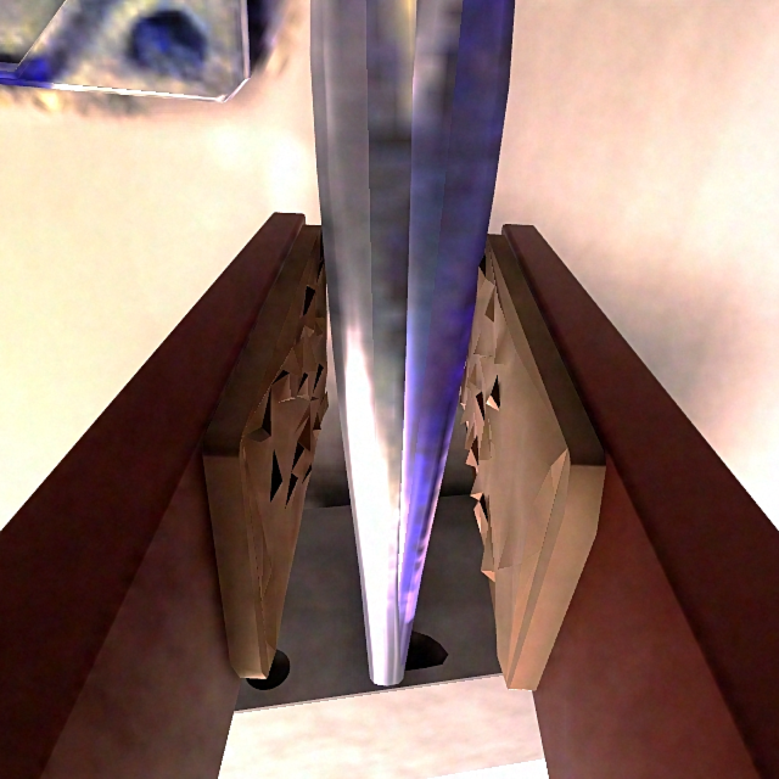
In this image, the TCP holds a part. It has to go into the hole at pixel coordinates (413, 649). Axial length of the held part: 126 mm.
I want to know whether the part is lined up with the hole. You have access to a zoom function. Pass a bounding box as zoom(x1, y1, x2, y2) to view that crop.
zoom(250, 529, 500, 779)
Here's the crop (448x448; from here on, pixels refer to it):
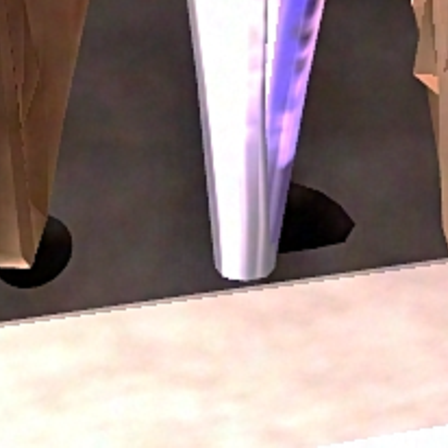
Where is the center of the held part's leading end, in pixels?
(245, 266)
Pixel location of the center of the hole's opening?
(293, 215)
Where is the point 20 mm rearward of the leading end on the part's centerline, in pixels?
(249, 138)
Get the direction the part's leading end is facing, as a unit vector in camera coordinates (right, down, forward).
[-0.02, 0.84, 0.54]
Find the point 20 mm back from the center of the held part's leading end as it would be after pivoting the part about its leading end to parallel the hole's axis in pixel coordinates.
(251, 134)
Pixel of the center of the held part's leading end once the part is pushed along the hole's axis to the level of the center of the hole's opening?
(243, 305)
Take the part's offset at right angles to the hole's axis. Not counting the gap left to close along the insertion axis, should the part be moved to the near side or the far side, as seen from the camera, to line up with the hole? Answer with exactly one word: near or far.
far
